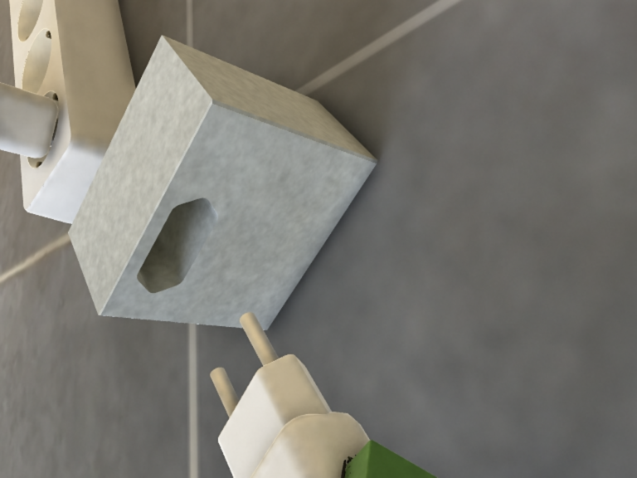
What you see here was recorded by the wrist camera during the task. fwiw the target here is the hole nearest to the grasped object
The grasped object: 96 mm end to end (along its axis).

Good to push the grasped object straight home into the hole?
Not yet. Move the grasped object 0.0057 m towards the camera. Then guide it straight in.
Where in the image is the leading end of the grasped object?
[231, 346]
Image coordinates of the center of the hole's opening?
[177, 247]
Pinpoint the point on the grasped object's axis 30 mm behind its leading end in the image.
[284, 449]
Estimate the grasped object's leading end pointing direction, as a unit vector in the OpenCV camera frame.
[-0.45, -0.61, 0.65]
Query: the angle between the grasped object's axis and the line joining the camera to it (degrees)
53.6°
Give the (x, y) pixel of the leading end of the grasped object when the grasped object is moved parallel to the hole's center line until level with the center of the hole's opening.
[185, 260]
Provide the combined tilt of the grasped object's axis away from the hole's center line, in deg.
1.3°
